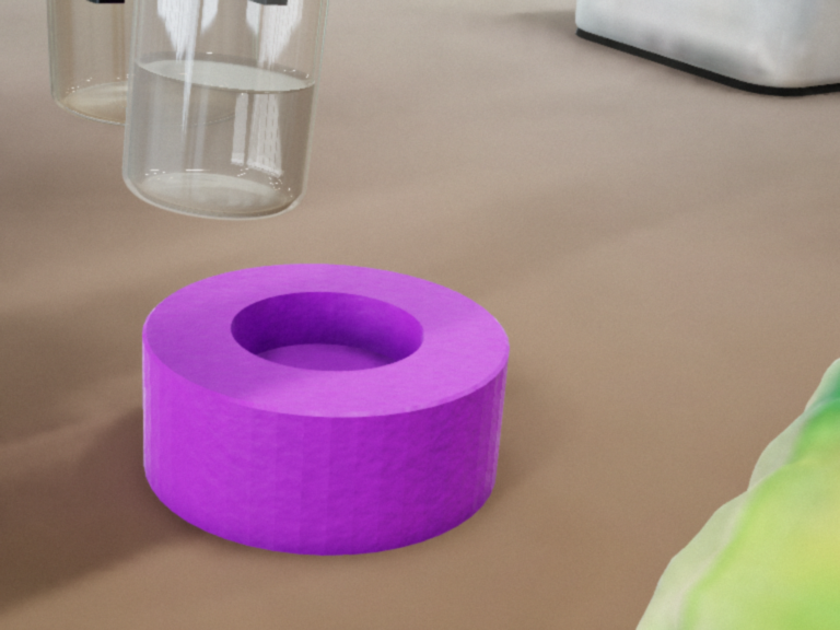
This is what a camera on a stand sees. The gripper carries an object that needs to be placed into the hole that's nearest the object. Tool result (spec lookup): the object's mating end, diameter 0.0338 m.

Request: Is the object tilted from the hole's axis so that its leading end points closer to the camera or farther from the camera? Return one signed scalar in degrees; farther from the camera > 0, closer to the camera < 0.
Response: -3.0
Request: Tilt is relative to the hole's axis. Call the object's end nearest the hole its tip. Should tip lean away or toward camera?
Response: away
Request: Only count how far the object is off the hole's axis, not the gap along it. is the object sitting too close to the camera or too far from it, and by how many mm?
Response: too far from the camera, 18.9 mm
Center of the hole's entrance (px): (328, 328)
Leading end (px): (213, 198)
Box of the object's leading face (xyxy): [125, 174, 299, 224]
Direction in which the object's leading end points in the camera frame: [-0.14, 0.93, 0.34]
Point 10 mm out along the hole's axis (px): (330, 277)
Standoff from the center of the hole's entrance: 17.5 mm
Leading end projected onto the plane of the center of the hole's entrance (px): (212, 285)
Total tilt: 5.4 degrees
